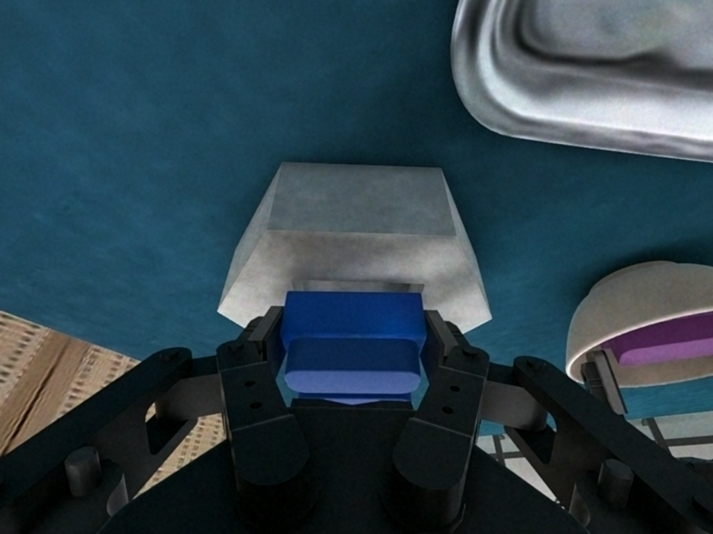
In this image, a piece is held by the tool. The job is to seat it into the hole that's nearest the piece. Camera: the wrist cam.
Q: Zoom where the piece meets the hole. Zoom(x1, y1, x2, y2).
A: zoom(220, 190, 460, 430)
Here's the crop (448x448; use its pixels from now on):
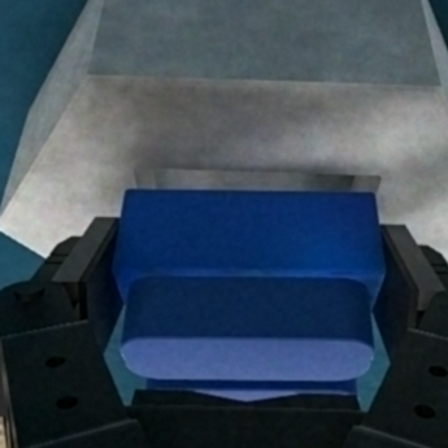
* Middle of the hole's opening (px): (253, 235)
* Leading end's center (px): (250, 251)
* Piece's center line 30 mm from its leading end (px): (248, 358)
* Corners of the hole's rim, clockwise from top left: (132, 168), (383, 175), (344, 286), (154, 281)
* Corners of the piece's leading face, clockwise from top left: (124, 185), (376, 189), (346, 301), (155, 298)
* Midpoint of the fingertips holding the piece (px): (249, 260)
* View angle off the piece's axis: 61°
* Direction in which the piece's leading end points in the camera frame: [0.01, -0.78, 0.63]
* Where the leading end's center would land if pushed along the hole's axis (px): (250, 224)
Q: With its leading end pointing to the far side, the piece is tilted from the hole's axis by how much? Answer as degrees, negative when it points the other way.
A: 1
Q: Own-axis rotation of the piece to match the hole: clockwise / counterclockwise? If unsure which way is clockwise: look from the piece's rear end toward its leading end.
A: Clockwise
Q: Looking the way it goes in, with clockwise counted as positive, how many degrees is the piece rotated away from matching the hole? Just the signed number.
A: -2
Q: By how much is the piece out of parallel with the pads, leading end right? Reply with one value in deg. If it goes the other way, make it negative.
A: 0
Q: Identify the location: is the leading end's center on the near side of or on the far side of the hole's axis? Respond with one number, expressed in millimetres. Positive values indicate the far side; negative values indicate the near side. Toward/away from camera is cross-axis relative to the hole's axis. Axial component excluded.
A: -6
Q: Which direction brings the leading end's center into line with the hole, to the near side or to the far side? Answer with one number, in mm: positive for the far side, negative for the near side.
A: 6
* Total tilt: 1°
